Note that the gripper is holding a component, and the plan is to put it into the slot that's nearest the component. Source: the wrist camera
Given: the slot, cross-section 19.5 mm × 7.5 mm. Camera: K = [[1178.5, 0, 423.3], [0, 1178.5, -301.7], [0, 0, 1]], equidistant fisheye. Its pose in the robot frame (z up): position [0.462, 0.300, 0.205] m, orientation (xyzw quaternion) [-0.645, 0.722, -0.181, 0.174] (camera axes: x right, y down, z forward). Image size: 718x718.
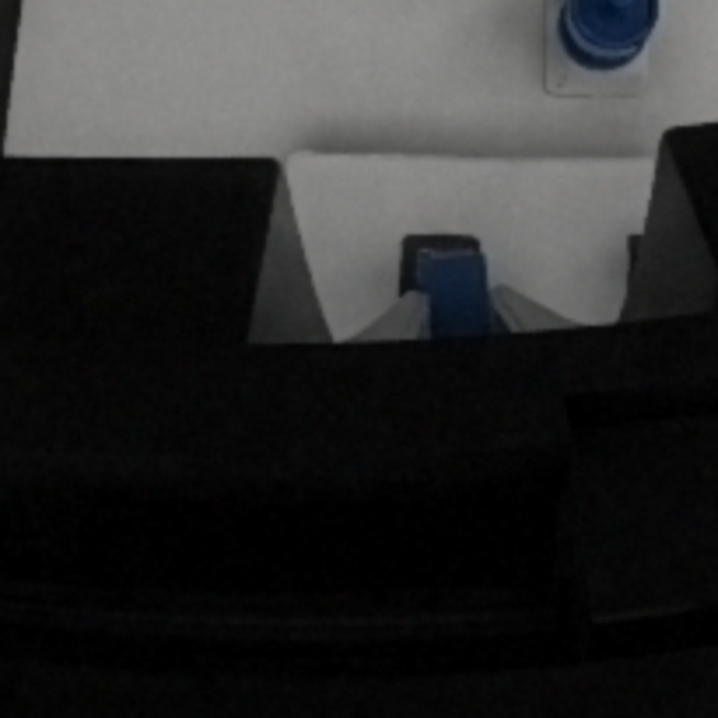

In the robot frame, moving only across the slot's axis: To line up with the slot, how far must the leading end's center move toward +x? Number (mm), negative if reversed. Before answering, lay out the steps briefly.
Move to the right ≈ -2.9 mm, along [-0.11, -0.99, 0.00]
Move toward the bottom of the picture ≈ 0.5 mm, along [-0.99, 0.11, 0.00]
x: -2.9 × -0.11 + 0.5 × -0.99 = -0.2 mm
=> -0.2
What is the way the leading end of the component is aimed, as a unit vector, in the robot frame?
[0.25, -0.01, -0.97]
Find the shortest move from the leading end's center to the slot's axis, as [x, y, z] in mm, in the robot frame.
[-0.2, 2.9, 0.0]
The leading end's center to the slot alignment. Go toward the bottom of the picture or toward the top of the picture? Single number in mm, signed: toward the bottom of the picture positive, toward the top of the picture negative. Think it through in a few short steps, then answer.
Leading end at (457, 308), slot at (438, 311)
Gap along the axis ≈ 4.0 mm
Pushed straight in, it lands at (457, 307)
Its miss has a component of 2.9 px toward the top of the picture
Scale that way ≈ 6.25 px/mm
Offset = 2.9 / 6.25 = 0.5 mm
=> 0.5
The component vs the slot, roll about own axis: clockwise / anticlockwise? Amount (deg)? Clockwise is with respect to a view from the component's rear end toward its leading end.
8 degrees anticlockwise
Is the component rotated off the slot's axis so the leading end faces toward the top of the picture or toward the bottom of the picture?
up
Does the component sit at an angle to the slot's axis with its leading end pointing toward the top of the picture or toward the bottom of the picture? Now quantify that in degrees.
15 degrees up
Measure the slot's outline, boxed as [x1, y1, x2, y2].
[412, 249, 464, 372]
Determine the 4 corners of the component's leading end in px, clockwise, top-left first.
(428, 253), (472, 247), (486, 361), (443, 366)
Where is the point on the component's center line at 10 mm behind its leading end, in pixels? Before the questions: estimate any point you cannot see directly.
(459, 326)
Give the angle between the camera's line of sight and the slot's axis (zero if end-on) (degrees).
1
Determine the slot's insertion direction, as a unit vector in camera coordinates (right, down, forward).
[0.02, 0.48, 0.87]
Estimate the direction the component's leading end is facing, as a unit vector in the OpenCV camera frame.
[0.00, 0.25, 0.97]
